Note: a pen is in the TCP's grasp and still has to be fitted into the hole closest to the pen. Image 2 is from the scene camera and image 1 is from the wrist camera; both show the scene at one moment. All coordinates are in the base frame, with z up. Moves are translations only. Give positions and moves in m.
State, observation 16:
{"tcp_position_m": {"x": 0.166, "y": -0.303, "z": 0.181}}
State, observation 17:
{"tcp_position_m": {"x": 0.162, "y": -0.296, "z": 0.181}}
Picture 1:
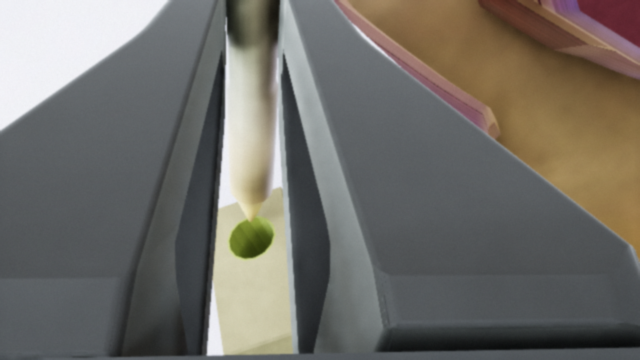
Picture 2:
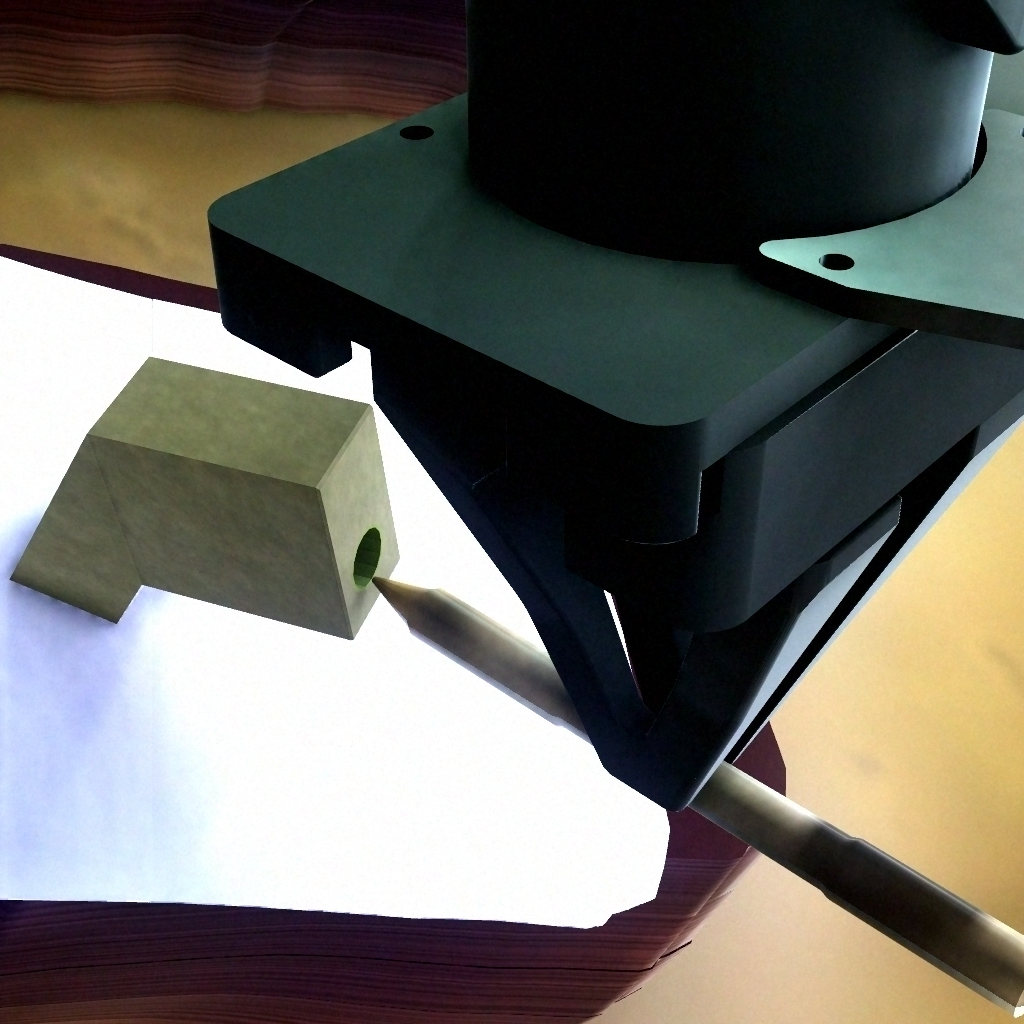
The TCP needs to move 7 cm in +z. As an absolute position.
{"x": 0.162, "y": -0.296, "z": 0.251}
